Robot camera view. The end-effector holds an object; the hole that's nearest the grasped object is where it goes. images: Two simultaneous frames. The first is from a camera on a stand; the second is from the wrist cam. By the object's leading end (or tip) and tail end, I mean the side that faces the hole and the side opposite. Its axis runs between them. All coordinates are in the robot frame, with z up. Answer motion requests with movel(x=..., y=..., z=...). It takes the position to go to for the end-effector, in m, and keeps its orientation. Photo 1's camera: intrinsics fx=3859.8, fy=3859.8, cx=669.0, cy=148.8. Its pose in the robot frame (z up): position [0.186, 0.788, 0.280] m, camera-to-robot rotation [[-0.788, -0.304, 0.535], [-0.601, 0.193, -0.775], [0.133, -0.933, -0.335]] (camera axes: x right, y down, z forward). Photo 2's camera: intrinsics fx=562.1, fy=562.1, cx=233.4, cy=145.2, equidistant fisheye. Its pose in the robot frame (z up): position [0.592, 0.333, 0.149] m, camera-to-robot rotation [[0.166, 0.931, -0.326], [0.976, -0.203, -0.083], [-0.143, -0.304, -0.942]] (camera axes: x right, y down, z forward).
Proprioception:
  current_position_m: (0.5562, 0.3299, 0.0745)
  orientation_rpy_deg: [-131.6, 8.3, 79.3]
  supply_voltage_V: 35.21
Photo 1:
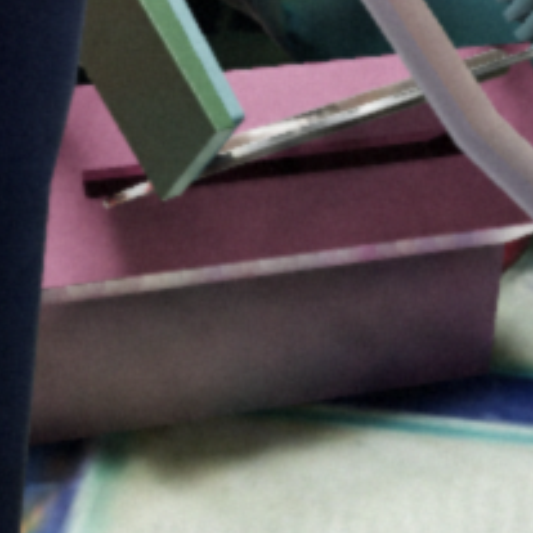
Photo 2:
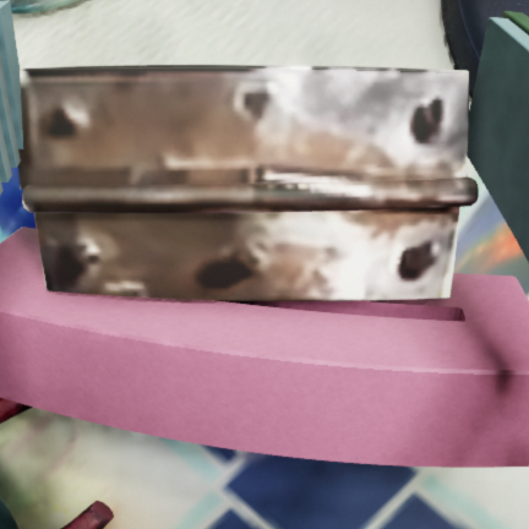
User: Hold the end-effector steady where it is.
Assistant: movel(x=0.5562, y=0.3299, z=0.0745)
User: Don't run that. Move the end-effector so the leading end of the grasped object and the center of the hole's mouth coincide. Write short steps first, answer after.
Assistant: Now at (0.5562, 0.3299, 0.0745)
Move by (-0.0007, 0.0001, -0.0027)
x: 0.5562 - 0.0007 = 0.5555
y: 0.3299 + 0.0001 = 0.3300
z: 0.0745 - 0.0027 = 0.0718
Answer: movel(x=0.5555, y=0.3300, z=0.0718)
